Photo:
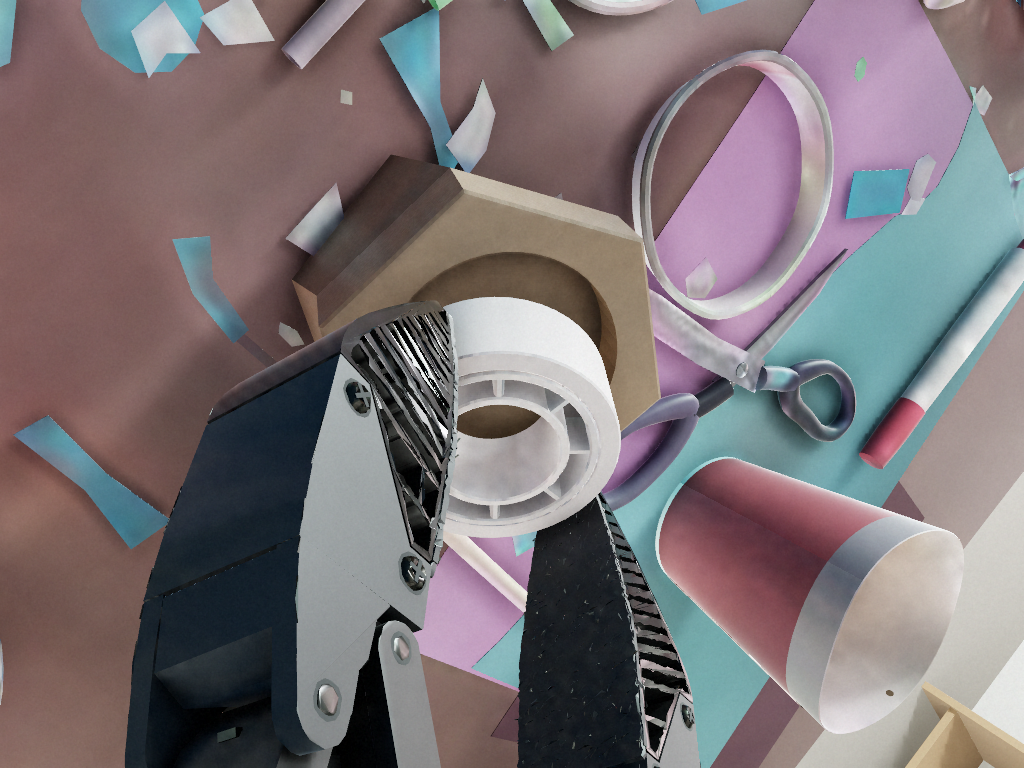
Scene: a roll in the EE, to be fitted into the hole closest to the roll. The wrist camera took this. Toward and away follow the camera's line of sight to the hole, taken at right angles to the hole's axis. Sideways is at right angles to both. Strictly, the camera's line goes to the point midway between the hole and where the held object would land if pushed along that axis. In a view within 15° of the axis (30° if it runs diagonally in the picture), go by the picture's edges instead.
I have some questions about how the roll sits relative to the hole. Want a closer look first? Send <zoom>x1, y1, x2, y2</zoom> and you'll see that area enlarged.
<zoom>170, 100, 710, 640</zoom>
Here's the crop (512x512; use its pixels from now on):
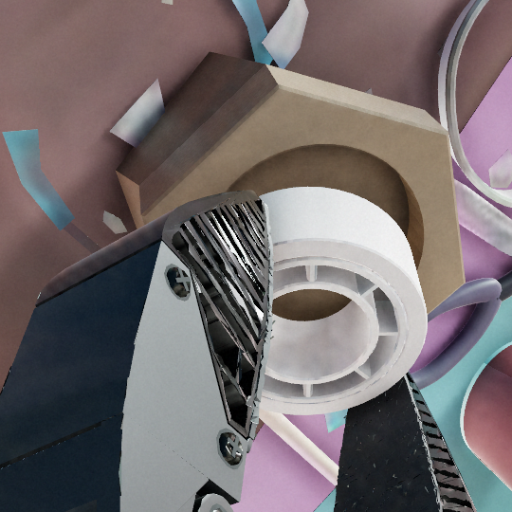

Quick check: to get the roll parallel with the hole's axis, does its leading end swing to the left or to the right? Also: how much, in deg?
11 degrees left

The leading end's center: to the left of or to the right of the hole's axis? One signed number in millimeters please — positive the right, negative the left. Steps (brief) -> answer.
Leading end at [305, 278], hole at [315, 252]
Gap along the axis ≈ 12.3 mm
Pushed straight in, it lands at [295, 255]
Its miss has a component of 19.4 px to the left
Scale that way ≈ 3.95 px/mm
Offset = 19.4 / 3.95 = 4.9 mm
So: -4.9

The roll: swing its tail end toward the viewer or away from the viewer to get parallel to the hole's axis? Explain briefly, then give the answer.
Leading end at [305, 278]
20 mm back along its center line: [310, 335]
If it were straight, that would be at [324, 322]
The difference has a component of 6.7 px away from the viewer
At about 3.75 px/mm, that's 6.7 / 3.75 = 1.8 mm
Its tail end leans asin(1.8 / 20) = 5° that way, so its leading end points toward the viewer
So: toward

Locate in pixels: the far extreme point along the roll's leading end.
[340, 351]

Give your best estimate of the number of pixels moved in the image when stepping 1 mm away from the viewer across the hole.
3.4

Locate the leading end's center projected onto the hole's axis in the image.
[326, 275]
